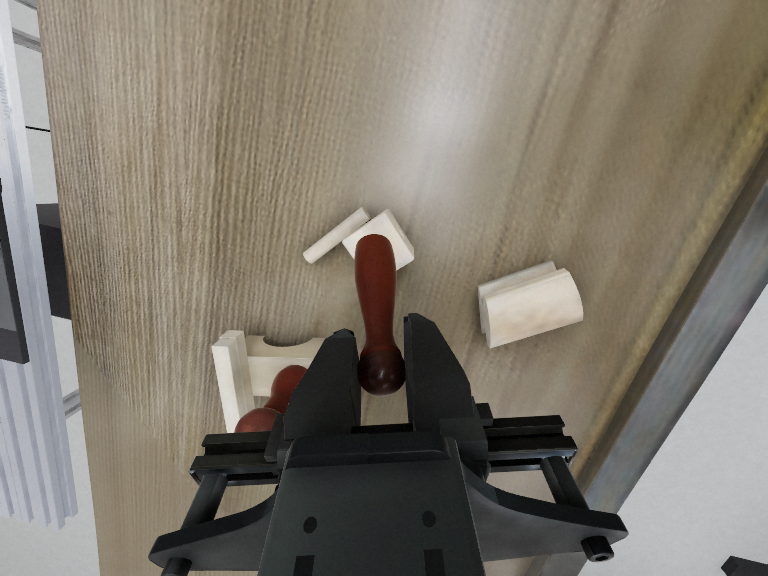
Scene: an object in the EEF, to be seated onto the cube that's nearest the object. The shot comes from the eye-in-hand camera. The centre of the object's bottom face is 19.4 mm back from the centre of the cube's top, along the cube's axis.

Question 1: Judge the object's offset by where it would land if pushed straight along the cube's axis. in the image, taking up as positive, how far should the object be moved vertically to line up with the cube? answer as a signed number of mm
-5.5 mm
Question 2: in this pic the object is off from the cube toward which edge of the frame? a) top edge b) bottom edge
a
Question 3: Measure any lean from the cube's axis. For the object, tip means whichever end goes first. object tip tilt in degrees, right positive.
-8
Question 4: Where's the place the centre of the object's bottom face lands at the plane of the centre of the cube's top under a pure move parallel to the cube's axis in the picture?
(378, 240)
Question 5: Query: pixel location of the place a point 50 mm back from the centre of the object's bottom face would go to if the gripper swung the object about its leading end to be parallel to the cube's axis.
(355, 273)
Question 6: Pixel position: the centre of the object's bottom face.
(373, 246)
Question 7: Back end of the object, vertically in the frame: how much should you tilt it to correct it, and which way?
34°, up
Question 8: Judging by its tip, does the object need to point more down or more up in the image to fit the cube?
down
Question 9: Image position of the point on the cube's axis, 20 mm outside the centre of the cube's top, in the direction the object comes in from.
(373, 258)
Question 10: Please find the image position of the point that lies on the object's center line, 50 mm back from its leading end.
(379, 338)
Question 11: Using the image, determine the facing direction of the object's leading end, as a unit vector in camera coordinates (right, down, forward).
[-0.07, -0.79, 0.61]
